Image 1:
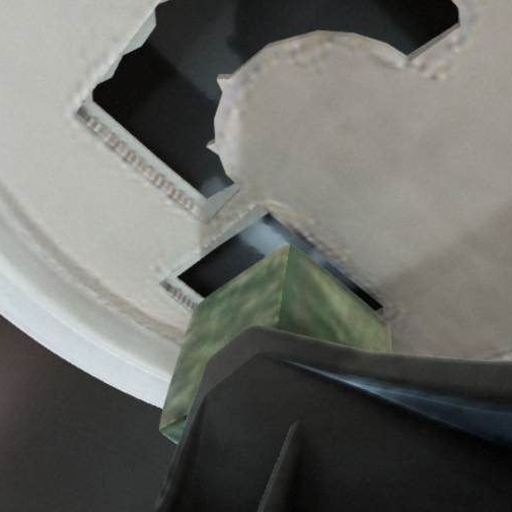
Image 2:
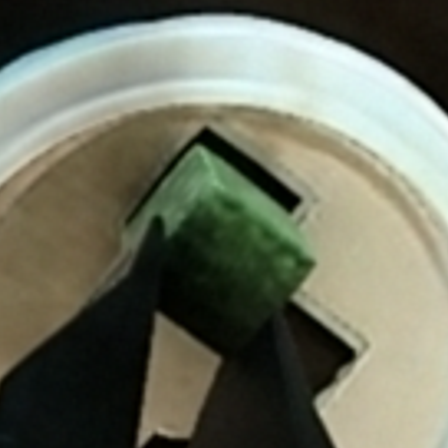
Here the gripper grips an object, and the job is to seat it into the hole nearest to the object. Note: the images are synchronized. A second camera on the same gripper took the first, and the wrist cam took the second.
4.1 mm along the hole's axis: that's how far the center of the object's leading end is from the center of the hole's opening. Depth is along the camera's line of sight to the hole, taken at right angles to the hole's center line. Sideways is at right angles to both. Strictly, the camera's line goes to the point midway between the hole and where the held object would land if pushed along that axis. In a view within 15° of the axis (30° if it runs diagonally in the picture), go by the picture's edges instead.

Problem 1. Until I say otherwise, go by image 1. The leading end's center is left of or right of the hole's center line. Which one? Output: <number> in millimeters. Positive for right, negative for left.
4.9
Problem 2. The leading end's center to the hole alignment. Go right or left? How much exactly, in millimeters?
Left, 4.9 mm
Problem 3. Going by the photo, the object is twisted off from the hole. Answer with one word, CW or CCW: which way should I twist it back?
CCW
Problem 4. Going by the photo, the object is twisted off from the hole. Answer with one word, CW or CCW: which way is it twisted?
CW
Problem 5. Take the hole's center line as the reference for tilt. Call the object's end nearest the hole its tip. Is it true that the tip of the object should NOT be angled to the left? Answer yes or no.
yes
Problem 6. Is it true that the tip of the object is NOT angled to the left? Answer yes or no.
no
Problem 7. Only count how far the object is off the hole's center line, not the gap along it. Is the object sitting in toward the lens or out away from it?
in
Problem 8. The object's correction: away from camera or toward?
Away from the camera.
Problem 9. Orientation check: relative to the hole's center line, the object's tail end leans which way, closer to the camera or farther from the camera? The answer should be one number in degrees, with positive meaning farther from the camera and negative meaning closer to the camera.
0
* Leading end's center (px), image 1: [290, 313]
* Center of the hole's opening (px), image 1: [270, 298]
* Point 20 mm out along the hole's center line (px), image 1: [252, 376]
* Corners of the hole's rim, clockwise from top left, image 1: [156, 285], [259, 204], [389, 310], [278, 372]
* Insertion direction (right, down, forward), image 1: [0.16, -0.59, 0.79]
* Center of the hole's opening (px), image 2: [222, 211]
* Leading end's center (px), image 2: [205, 223]
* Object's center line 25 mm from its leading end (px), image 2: [220, 267]
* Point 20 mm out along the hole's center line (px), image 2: [239, 244]
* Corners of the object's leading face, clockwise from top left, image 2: [196, 139], [290, 212], [213, 304], [119, 233]
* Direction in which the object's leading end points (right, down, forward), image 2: [-0.09, -0.15, 0.99]
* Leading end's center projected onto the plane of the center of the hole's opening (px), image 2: [202, 216]
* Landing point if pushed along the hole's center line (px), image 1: [293, 298]
